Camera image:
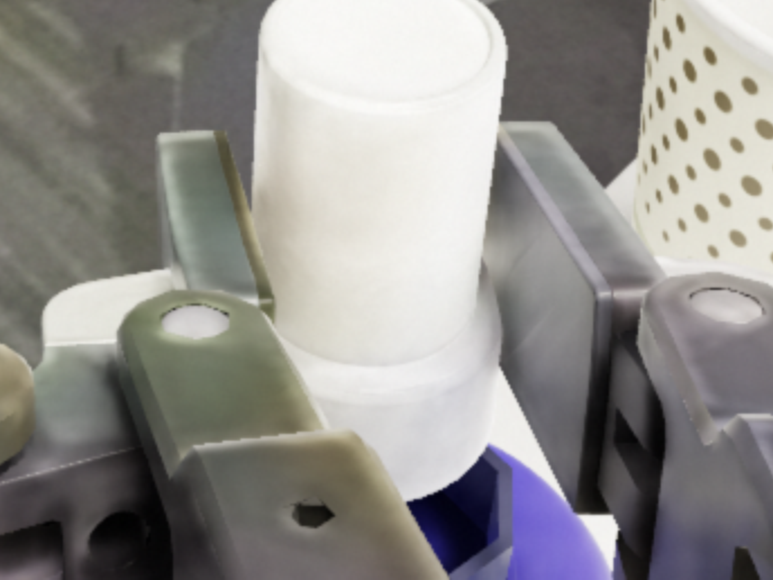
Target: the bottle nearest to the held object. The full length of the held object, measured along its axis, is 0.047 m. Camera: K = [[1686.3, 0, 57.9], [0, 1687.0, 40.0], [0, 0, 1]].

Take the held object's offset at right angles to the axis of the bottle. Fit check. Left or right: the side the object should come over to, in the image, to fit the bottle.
Right

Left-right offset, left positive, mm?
6 mm

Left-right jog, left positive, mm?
-6 mm

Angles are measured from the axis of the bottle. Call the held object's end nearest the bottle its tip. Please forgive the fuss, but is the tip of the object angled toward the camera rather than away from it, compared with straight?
Yes

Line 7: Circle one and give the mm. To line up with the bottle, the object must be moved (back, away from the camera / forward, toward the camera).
Forward, toward the camera, 8 mm

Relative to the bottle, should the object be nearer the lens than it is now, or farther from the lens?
Nearer

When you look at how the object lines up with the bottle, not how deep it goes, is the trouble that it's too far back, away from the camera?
Yes
